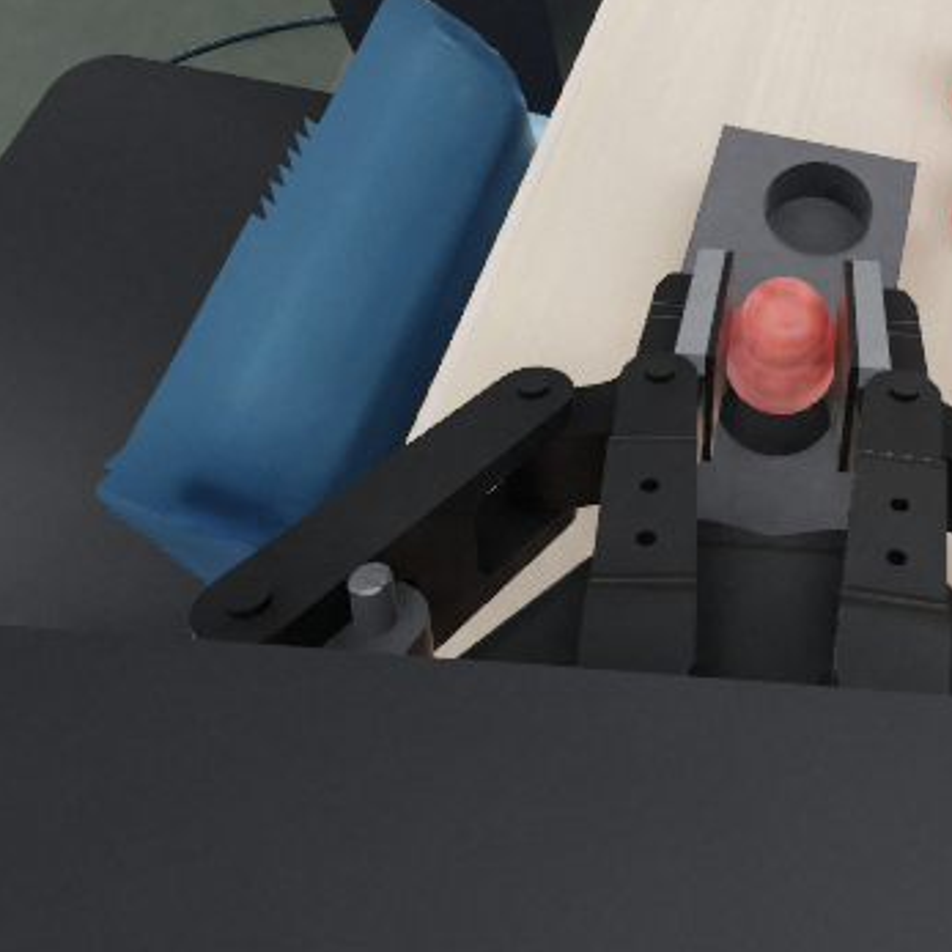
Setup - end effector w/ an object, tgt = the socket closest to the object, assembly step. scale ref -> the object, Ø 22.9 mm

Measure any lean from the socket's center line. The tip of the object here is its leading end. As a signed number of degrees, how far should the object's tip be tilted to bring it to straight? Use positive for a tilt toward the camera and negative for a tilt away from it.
+5.3°

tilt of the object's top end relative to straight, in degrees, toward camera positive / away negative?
+5.3°

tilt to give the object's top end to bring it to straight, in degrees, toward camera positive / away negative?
-5.3°

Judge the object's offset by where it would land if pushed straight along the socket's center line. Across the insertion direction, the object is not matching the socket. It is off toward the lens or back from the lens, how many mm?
Toward the lens, 3.0 mm.

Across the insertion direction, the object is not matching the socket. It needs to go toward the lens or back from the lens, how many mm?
Back from the lens, 3.0 mm.

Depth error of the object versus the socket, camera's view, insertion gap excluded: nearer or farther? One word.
nearer
